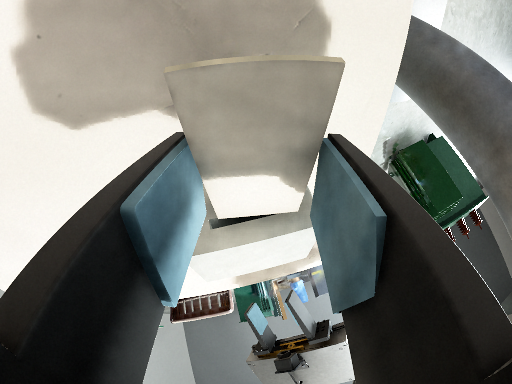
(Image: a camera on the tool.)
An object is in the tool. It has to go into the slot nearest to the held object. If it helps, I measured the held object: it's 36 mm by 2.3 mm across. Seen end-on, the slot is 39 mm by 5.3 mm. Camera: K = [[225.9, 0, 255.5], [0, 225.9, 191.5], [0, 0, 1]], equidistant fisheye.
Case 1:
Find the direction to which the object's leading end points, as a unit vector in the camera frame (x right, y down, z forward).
[0.01, 0.48, 0.88]
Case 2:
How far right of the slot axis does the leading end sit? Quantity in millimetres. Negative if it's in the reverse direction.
3.7
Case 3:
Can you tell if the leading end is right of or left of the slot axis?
Right
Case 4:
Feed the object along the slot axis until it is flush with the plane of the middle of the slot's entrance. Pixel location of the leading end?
(258, 217)
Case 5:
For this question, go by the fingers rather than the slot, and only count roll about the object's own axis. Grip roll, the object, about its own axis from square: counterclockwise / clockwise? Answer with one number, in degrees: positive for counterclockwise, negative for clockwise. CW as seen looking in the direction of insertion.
7.2
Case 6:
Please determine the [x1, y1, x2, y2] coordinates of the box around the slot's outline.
[208, 201, 291, 229]
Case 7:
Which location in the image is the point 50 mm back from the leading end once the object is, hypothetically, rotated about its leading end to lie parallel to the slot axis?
(255, 123)
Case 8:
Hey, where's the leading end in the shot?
(258, 212)
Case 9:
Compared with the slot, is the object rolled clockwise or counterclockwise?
Clockwise
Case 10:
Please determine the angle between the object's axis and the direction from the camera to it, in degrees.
23.6°
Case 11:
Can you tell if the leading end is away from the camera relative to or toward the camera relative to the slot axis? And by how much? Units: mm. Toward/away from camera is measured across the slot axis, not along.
Toward, 1.4 mm
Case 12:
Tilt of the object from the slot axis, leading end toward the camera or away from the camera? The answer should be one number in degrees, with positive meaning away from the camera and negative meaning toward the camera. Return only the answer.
5.2
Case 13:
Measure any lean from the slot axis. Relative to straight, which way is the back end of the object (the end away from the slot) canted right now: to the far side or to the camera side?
Camera side
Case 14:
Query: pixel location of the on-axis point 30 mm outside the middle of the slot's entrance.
(246, 175)
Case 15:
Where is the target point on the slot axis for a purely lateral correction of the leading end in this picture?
(249, 210)
